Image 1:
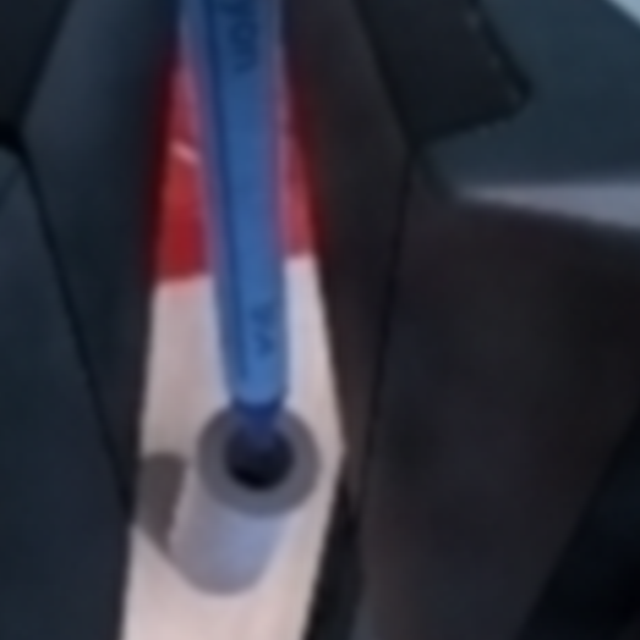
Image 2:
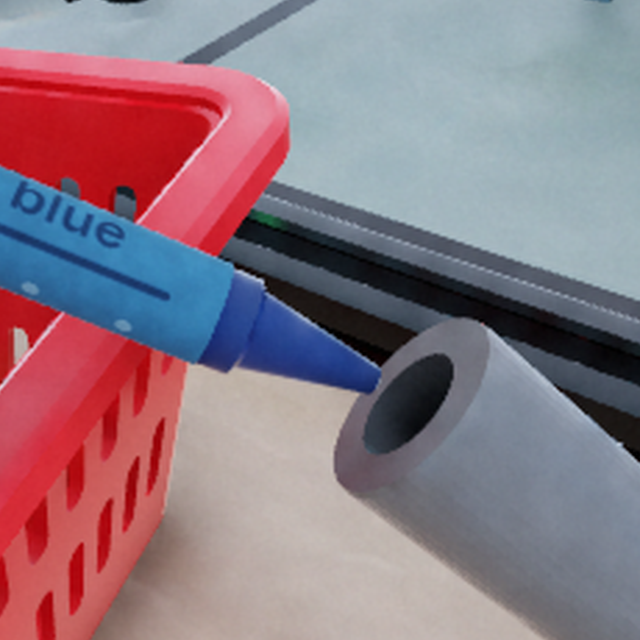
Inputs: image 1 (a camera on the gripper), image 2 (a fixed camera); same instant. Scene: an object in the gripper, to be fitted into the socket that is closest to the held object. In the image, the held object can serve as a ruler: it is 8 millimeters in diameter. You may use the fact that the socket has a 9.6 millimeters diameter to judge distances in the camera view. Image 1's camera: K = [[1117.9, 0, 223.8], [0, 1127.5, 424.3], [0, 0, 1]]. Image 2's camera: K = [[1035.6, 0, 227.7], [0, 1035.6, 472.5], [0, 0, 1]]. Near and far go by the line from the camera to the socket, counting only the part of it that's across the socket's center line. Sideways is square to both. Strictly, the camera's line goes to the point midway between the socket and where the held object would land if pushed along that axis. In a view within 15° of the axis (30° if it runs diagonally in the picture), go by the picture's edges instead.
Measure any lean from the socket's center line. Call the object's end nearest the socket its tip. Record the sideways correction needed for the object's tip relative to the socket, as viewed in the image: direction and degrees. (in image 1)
Left, 15°
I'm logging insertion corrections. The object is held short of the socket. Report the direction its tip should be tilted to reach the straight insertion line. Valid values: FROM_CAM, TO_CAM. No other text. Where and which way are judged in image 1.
FROM_CAM
